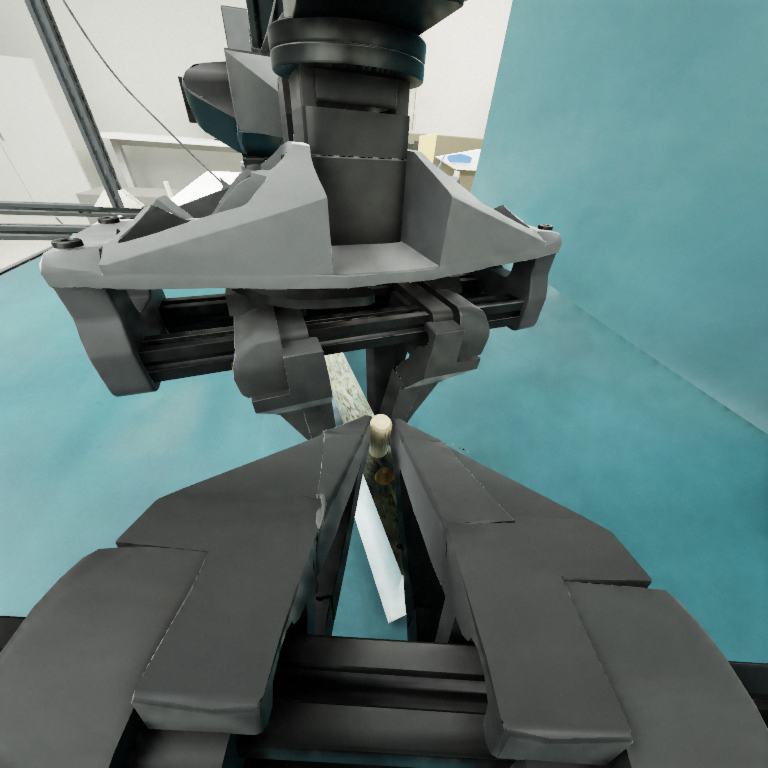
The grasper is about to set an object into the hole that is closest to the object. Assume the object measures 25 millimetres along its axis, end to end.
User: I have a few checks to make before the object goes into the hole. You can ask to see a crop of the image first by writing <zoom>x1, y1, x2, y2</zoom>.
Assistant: <zoom>290, 380, 410, 500</zoom>
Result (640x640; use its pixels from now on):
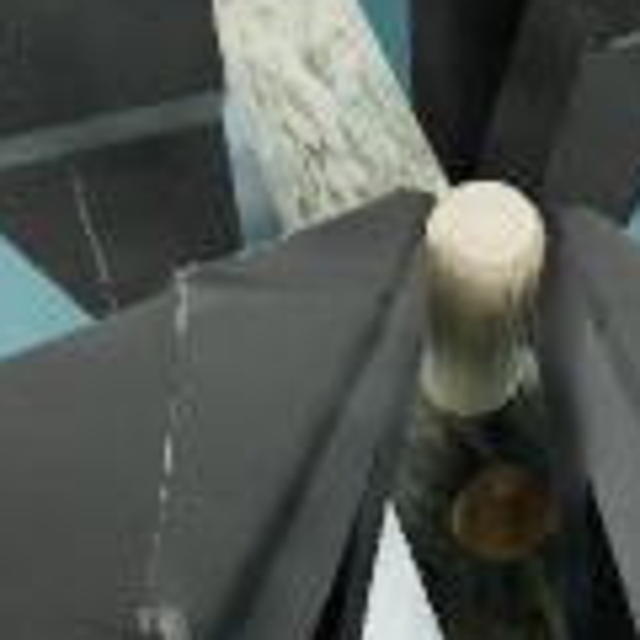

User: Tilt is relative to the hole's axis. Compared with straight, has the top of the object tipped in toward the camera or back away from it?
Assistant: It has tipped 14 degrees in toward the camera.

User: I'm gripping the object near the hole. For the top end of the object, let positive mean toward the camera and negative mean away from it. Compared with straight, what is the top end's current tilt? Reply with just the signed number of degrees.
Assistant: 14

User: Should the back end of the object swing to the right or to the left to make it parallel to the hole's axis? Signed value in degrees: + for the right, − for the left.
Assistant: -1

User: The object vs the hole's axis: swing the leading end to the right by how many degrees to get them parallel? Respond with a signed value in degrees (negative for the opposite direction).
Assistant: 1

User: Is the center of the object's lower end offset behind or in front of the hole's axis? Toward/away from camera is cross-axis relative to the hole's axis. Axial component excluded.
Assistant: Behind

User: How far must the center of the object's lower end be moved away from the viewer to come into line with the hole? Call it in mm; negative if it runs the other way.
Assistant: -9.5

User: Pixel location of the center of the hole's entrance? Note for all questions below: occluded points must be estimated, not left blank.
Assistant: (504,511)

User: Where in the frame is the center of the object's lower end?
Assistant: (468,377)

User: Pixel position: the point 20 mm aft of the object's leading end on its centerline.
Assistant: (483,252)

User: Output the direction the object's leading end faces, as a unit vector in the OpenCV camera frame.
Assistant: [-0.07, 0.60, 0.80]

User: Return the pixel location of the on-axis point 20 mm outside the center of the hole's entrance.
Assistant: (524,337)

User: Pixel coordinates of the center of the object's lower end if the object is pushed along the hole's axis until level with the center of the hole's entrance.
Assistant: (466,403)

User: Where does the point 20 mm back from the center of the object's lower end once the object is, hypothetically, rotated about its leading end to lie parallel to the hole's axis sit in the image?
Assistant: (483,197)

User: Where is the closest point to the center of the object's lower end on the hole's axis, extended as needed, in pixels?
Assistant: (507,486)
